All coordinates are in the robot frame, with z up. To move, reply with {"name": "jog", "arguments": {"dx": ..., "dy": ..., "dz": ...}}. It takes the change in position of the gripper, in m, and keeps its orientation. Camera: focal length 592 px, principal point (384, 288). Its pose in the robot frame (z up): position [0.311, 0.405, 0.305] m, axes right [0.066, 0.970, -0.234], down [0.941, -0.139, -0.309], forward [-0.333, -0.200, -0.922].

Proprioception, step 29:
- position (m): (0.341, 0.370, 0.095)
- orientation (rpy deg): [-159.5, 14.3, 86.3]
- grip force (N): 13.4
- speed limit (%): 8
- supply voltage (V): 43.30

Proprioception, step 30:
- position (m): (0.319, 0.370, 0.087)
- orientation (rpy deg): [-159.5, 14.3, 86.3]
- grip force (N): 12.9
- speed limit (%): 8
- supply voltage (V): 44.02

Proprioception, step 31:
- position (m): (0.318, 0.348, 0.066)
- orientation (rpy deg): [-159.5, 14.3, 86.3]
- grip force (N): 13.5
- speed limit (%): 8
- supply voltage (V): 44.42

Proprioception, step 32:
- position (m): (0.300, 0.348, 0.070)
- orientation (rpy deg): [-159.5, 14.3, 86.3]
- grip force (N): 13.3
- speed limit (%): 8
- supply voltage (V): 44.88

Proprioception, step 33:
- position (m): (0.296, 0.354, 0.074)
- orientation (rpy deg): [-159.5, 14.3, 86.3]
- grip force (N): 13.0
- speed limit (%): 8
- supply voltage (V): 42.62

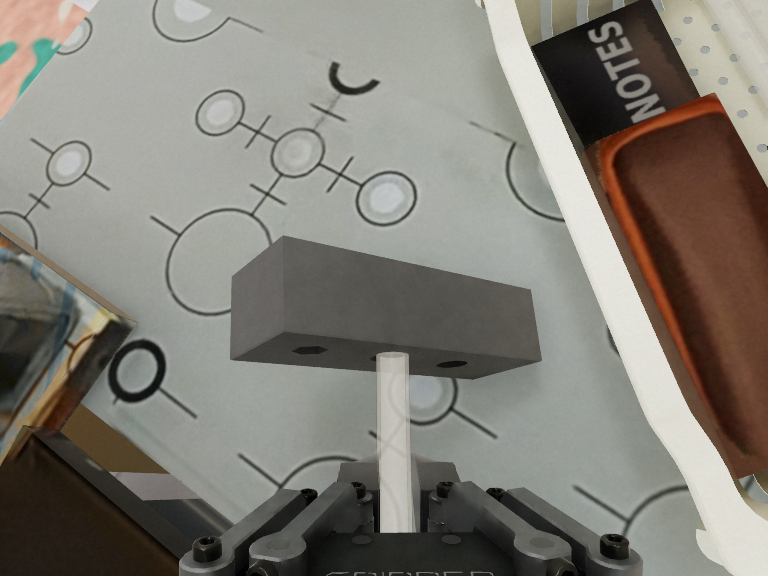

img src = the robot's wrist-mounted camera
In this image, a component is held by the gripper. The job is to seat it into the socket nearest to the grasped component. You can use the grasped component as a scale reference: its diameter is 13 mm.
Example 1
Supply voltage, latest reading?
42.62 V
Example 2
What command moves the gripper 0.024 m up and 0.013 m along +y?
{"name": "jog", "arguments": {"dx": 0.000, "dy": 0.013, "dz": 0.024}}
